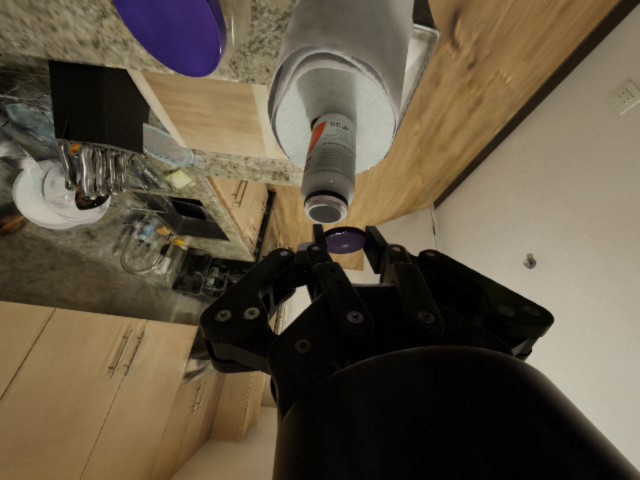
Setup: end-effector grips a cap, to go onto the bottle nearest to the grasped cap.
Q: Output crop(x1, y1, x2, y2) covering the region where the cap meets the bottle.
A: crop(290, 180, 410, 300)
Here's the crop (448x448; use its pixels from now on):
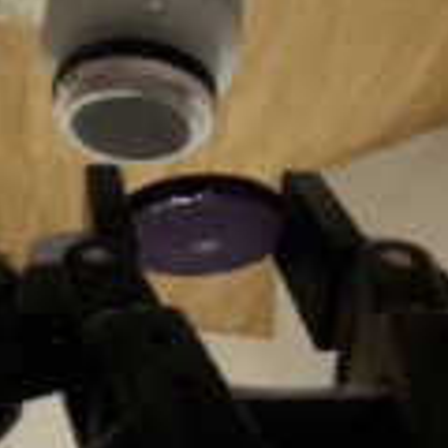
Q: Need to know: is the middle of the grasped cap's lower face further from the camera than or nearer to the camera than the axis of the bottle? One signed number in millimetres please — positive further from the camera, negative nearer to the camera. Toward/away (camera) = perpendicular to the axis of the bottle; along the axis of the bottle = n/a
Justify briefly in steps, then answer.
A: Leading end at (198, 219), bottle at (130, 131)
Gap along the axis ≈ 22.3 mm
Pushed straight on, it lands at (203, 132)
Its miss has a component of 4.9 px nearer to the camera
Scale that way ≈ 2.35 px/mm
Offset = 4.9 / 2.35 = 2.1 mm
So: -2.1
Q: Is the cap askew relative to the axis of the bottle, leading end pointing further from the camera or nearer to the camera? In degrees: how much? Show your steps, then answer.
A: Leading end at (198, 219)
10 mm back along its center line: (201, 261)
If it were straight, that would be at (195, 262)
The difference has a component of 1.0 px nearer to the camera
At about 1.9 px/mm, that's 1.0 / 1.9 = 0.5 mm
Its tail end leans asin(0.5 / 10) = 3° that way, so its leading end points further from the camera
So: 3° further
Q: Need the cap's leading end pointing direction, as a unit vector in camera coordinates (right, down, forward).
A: [-0.02, -0.88, 0.48]
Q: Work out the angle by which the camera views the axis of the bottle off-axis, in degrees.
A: 58
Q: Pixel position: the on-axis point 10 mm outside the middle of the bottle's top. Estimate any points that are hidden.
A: (126, 168)
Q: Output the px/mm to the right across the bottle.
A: 4.3
